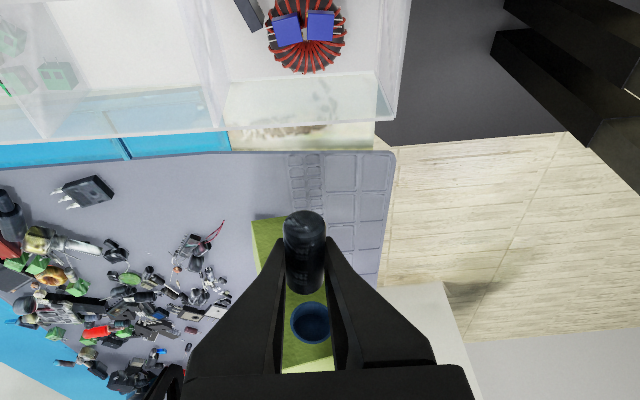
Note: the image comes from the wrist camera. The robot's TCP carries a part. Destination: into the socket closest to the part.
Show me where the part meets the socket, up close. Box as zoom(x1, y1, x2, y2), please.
zoom(200, 180, 390, 370)
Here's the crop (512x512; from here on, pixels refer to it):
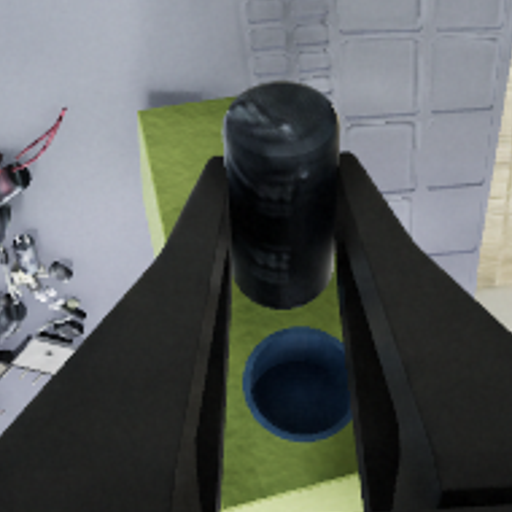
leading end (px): [282, 272]
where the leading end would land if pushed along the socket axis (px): [277, 315]
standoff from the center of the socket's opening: 15.7 mm
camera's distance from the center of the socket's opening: 18.6 cm
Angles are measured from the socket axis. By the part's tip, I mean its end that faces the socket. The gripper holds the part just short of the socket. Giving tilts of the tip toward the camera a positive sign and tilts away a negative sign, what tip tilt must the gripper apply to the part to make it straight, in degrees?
-4°
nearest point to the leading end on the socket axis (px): [309, 340]
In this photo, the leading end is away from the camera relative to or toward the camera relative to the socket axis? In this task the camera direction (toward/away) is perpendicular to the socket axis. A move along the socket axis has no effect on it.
away
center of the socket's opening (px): [302, 381]
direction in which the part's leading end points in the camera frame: [-0.02, 0.77, 0.63]
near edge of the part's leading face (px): [275, 314]
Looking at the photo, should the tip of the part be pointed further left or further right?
It should be pointed further left.
